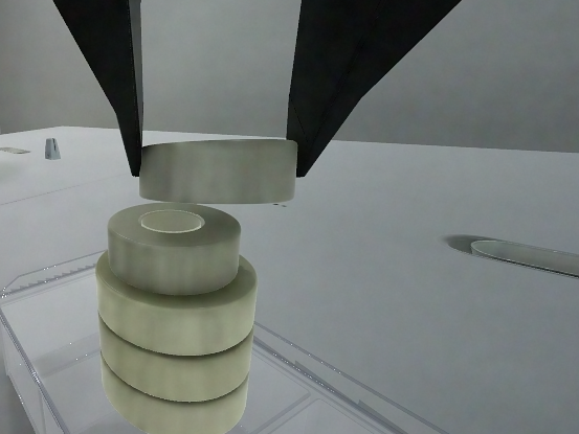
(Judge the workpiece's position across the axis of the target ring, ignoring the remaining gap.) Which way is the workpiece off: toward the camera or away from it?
Toward the camera, 4.9 mm.
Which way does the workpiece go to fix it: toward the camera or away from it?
Away from the camera, 4.9 mm.
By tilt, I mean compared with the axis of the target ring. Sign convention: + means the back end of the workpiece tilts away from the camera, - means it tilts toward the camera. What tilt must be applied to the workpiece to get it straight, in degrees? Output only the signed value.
-12
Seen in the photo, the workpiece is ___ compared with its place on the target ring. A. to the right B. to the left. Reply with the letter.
A
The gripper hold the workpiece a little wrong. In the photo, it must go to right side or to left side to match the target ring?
Left side
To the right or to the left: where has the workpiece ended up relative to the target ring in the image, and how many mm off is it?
To the right, 13.1 mm
